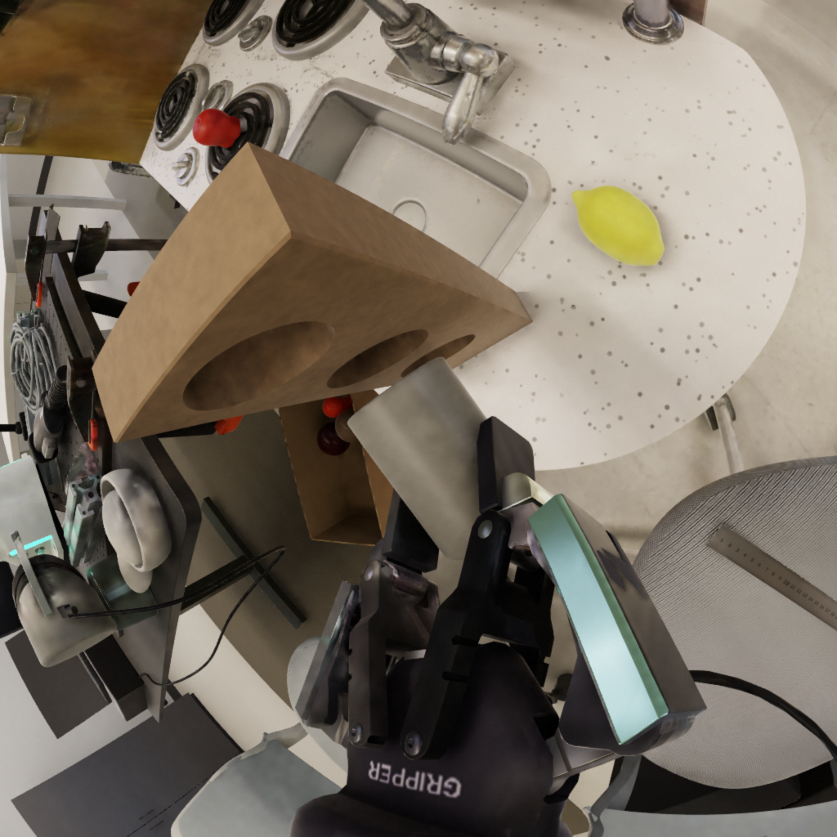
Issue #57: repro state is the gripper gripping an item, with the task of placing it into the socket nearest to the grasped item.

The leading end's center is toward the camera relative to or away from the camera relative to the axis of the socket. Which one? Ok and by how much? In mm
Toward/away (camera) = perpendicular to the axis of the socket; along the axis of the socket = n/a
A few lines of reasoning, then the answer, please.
Leading end at (393, 389), socket at (378, 360)
Gap along the axis ≈ 13.6 mm
Pushed straight in, it lands at (376, 356)
Its miss has a component of 3.6 px toward the camera
Scale that way ≈ 0.6 px/mm
Offset = 3.6 / 0.6 = 6.0 mm
Answer: toward, 6.0 mm

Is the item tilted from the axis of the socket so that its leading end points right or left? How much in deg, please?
left, 8 degrees
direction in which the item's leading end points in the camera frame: [-0.58, -0.81, -0.01]
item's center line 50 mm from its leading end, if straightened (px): (458, 510)
